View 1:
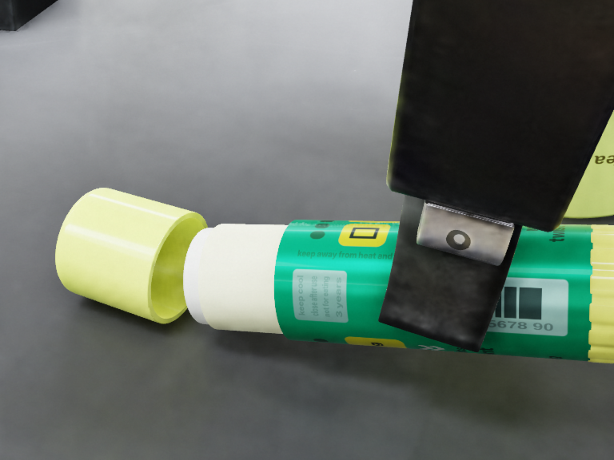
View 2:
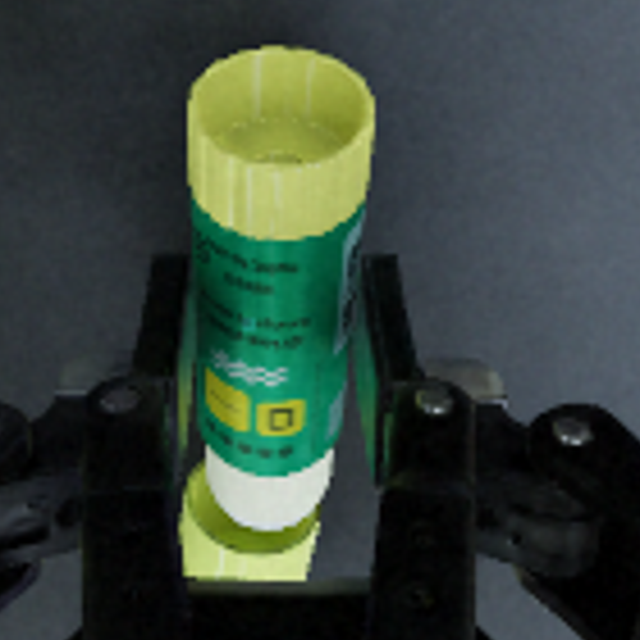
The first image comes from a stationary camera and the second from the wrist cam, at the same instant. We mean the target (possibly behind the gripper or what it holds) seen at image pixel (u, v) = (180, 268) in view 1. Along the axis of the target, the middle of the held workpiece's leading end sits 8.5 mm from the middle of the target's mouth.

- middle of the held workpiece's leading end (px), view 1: (204, 275)
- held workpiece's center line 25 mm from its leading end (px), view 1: (295, 279)
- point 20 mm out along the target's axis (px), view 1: (247, 289)
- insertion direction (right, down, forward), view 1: [-0.91, -0.25, 0.33]
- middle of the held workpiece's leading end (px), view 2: (267, 477)
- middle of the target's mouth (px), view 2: (253, 498)
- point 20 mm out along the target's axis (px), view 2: (266, 433)
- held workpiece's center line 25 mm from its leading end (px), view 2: (270, 411)
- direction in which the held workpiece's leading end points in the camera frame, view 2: [-0.02, 0.79, 0.61]
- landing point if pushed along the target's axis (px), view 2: (262, 504)
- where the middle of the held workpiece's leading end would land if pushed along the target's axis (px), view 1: (176, 266)
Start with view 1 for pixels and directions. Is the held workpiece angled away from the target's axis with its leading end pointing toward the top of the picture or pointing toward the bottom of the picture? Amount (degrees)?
13 degrees down
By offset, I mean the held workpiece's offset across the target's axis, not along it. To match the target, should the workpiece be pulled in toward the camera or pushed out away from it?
Pushed out
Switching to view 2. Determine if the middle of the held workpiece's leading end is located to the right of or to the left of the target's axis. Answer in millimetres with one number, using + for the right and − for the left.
2.2
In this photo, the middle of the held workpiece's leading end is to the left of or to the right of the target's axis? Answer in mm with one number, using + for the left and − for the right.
-2.2
